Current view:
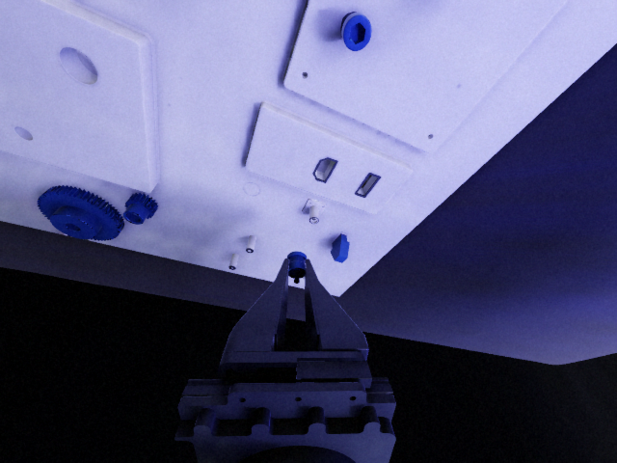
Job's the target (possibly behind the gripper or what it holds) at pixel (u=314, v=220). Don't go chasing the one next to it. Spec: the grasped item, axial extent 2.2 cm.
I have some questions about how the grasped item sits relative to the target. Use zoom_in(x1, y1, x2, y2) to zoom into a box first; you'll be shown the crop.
zoom_in(260, 210, 360, 310)
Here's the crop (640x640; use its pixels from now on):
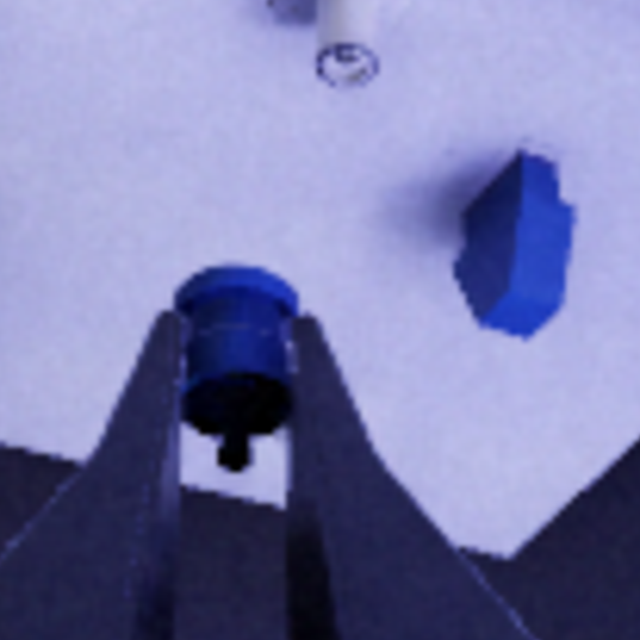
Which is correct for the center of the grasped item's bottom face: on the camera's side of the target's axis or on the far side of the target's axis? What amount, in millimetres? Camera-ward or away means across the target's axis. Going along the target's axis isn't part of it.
Camera's side, 1.5 mm
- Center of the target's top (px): (346, 68)
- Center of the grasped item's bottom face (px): (236, 301)
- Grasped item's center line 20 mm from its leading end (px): (232, 449)
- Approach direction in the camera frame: [0.02, -0.74, 0.67]
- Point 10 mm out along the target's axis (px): (346, 122)
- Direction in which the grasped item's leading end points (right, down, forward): [-0.01, -0.72, 0.70]
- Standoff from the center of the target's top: 40.2 mm
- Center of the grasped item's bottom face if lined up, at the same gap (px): (345, 312)
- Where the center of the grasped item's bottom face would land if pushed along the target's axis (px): (250, 57)
